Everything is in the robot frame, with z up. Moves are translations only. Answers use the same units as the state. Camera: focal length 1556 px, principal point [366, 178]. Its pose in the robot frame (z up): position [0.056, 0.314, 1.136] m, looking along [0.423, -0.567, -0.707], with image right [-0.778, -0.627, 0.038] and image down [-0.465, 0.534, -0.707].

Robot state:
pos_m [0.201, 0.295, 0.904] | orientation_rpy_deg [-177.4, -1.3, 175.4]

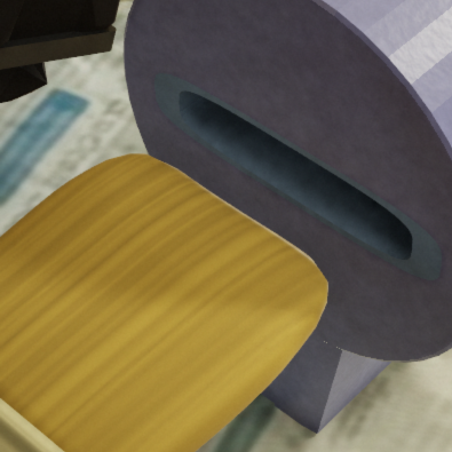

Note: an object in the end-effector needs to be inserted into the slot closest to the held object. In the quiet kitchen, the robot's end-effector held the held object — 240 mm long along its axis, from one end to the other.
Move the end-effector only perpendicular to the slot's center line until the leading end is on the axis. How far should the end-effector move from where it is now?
[0.000, 0.000, 0.000]
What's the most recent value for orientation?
[-177.4, -1.3, 175.4]
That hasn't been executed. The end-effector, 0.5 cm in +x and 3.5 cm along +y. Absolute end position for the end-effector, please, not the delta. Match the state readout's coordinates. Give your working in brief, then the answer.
Now at [0.201, 0.295, 0.904]
Move by [0.005, 0.035, 0.000]
x: 0.201 + 0.005 = 0.206
y: 0.295 + 0.035 = 0.330
z: 0.904 + 0.000 = 0.904
Answer: [0.206, 0.330, 0.904]
